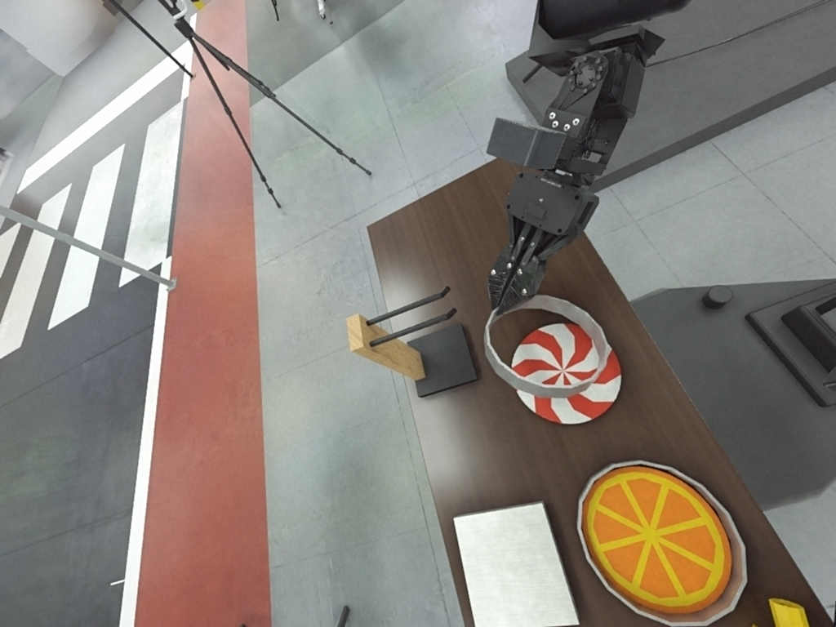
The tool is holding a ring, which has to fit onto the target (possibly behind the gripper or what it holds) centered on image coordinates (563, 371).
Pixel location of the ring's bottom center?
[540, 347]

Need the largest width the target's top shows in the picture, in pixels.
110

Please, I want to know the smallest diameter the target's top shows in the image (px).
98

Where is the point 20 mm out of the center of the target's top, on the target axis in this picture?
[562, 367]

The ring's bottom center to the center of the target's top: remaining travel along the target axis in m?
Hard to tell from nearly end-on: probably 0.0240 to 0.0740 m. A look from the side would settle it.

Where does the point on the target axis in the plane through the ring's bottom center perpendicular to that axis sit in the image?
[562, 364]

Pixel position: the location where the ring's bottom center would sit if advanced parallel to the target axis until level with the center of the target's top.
[542, 354]

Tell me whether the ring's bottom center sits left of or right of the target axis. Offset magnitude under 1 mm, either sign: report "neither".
left

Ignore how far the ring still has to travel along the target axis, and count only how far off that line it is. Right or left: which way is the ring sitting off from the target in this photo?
left

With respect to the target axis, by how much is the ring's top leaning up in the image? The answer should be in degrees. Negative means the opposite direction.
20

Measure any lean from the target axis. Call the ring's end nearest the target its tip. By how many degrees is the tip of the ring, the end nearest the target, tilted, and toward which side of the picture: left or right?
18° to the left

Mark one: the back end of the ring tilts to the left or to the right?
right

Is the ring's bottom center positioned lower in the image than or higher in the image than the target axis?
higher
